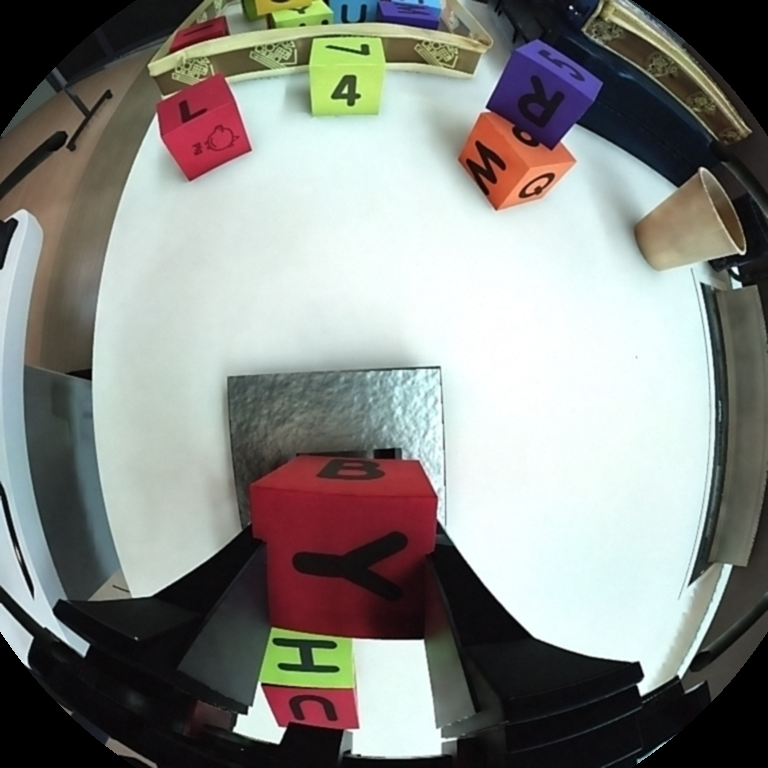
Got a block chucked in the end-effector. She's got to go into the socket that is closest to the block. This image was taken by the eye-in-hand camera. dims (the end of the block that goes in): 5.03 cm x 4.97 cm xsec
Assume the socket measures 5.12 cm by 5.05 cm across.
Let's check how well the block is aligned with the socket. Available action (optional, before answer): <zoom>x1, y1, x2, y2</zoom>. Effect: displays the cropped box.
<zoom>250, 360, 530, 640</zoom>
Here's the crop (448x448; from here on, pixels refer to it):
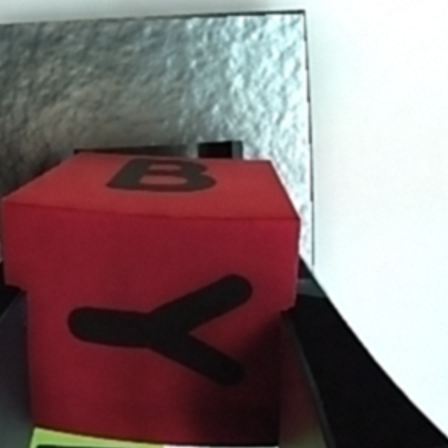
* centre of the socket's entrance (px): (157, 232)
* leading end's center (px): (172, 246)
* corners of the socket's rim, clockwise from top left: (59, 149), (242, 139), (249, 301), (79, 312)
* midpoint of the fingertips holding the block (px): (163, 241)
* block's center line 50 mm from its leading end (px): (146, 343)
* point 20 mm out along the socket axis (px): (157, 258)
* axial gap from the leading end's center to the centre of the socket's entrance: 9.5 mm
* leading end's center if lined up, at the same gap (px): (157, 243)
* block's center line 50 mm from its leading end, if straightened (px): (182, 344)
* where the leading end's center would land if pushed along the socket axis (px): (171, 234)
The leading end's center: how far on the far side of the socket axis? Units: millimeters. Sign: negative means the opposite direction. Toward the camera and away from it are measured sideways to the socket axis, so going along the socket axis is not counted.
1.0
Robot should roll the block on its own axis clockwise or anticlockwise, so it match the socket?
anticlockwise
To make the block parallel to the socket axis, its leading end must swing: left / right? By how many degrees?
left, 7°
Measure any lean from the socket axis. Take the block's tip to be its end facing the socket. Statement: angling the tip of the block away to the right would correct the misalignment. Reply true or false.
false
